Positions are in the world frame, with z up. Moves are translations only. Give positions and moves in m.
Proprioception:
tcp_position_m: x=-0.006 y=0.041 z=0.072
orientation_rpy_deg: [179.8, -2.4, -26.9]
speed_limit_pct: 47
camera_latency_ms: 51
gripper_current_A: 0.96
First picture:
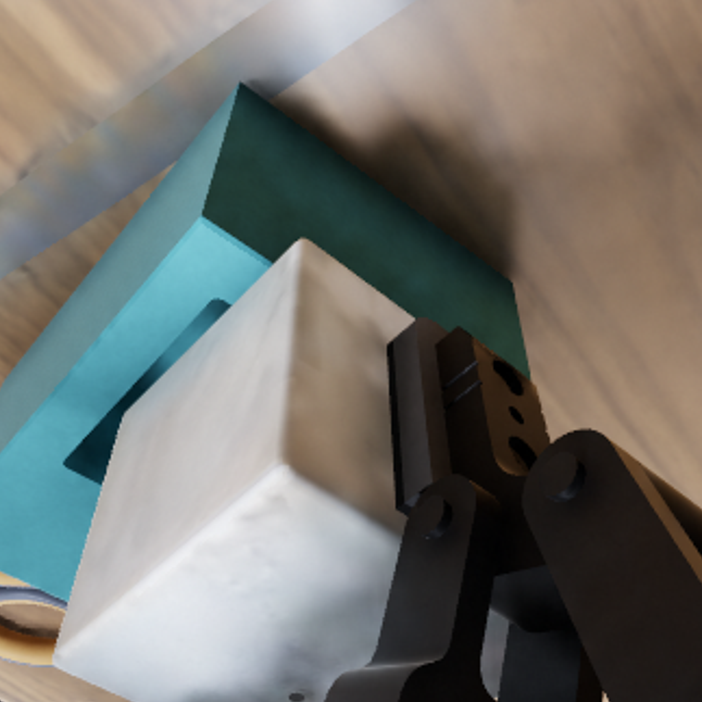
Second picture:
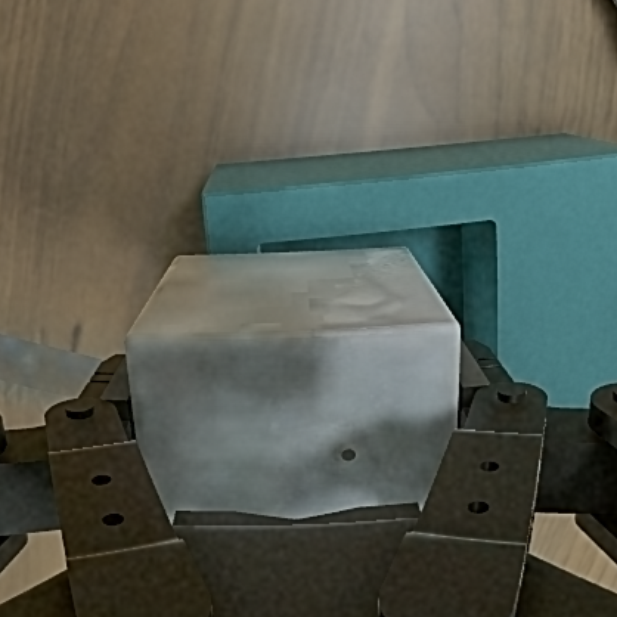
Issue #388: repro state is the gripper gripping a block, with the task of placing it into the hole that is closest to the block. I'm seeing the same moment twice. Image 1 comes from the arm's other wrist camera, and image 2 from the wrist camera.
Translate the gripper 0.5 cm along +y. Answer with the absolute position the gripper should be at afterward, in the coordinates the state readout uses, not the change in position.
x=-0.006 y=0.046 z=0.072
